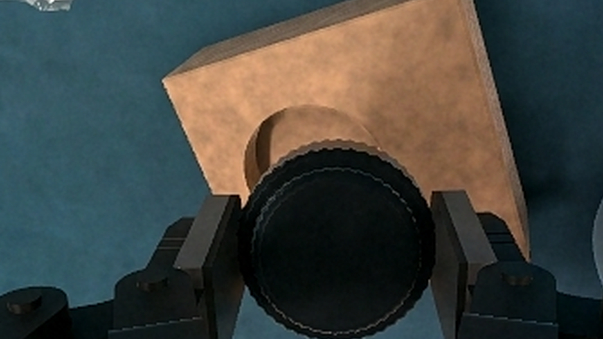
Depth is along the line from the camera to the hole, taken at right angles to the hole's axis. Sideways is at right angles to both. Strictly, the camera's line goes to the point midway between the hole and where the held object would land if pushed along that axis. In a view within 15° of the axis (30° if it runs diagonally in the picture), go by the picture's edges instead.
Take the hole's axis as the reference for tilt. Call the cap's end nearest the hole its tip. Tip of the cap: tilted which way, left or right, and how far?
4° to the left
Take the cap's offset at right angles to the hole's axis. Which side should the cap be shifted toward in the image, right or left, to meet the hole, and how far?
Left, 11 mm
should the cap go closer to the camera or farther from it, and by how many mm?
farther from the camera, 15 mm
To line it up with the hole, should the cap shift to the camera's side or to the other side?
the other side
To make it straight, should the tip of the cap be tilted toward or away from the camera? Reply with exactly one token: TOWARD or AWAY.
TOWARD
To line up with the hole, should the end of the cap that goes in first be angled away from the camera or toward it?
toward
